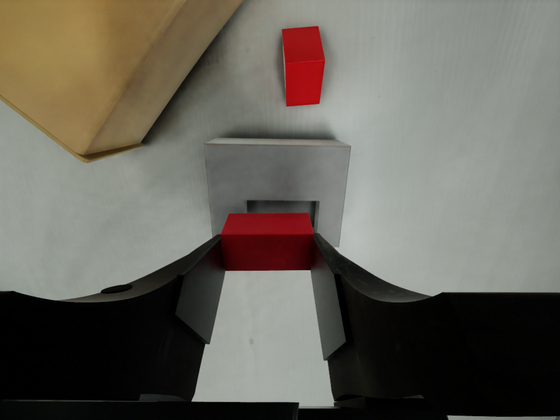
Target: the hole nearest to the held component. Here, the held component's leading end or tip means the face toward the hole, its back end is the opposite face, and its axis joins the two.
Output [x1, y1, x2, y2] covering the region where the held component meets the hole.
[180, 150, 350, 320]
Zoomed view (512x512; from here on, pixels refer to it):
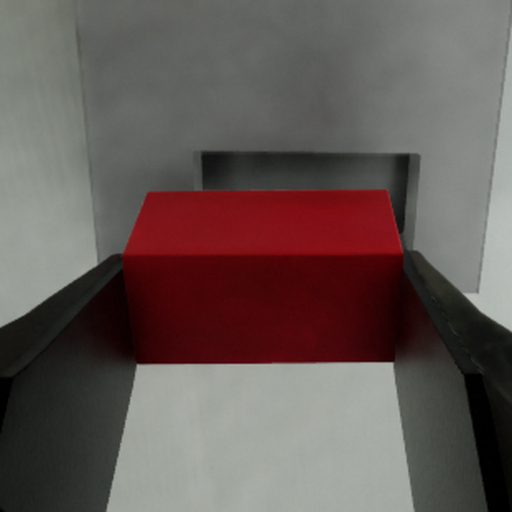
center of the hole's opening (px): [305, 207]
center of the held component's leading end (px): [268, 240]
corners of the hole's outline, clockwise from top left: [192, 150], [421, 153], [412, 260], [196, 258]
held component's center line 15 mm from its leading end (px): [266, 280]
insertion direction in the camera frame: [-0.01, -0.37, 0.93]
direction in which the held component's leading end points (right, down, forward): [-0.01, -0.45, 0.90]
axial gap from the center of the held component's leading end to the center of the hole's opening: 19 mm
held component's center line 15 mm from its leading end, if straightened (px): [266, 274]
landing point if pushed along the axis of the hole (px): [271, 204]
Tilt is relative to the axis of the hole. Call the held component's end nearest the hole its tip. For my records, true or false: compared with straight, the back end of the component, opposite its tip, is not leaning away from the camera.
False
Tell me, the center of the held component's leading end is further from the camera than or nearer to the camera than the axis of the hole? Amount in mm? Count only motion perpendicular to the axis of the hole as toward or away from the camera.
1 mm nearer
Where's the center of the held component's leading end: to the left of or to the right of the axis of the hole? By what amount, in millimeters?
8 mm left
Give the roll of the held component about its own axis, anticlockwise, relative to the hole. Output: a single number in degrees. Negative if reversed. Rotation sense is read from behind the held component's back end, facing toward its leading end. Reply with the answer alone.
+1.4
